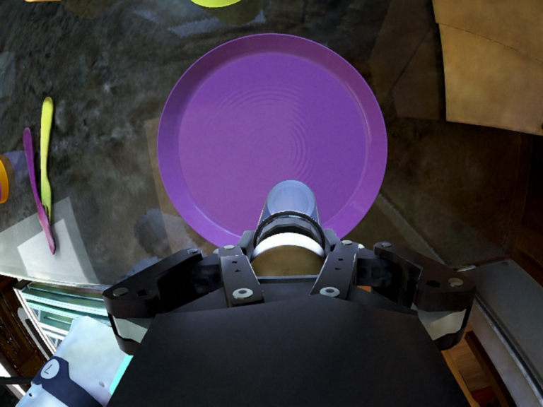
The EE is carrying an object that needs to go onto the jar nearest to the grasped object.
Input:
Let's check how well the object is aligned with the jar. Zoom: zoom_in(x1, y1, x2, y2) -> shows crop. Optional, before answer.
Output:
zoom_in(220, 180, 360, 320)
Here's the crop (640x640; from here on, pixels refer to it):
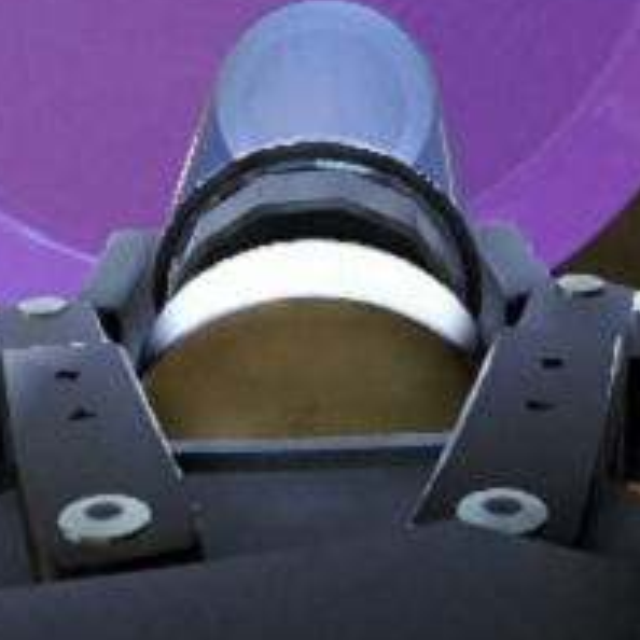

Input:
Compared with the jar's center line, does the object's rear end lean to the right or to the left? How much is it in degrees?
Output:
Right, 1 degree

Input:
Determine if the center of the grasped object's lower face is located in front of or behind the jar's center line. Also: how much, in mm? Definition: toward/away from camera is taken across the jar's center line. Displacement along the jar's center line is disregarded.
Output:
Behind, 6 mm

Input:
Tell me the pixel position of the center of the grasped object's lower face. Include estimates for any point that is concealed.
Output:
[314, 402]

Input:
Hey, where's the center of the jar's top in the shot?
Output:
[315, 336]

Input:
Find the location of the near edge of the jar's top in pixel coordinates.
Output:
[320, 196]

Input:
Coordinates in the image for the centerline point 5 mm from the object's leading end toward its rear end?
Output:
[313, 425]

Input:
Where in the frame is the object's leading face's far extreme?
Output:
[307, 541]

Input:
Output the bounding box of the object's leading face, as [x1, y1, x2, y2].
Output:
[134, 240, 493, 540]

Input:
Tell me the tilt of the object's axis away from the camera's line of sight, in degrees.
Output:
33 degrees

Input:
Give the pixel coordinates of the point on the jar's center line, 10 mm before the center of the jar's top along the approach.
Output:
[313, 378]

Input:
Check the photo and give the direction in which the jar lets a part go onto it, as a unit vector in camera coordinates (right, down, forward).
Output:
[0.08, -0.33, 0.94]

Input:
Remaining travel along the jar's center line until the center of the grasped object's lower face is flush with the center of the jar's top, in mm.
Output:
6 mm

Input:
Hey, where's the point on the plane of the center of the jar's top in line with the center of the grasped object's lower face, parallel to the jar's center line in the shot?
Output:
[315, 374]

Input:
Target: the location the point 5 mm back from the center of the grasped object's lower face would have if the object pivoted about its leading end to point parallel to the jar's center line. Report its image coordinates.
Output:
[313, 425]
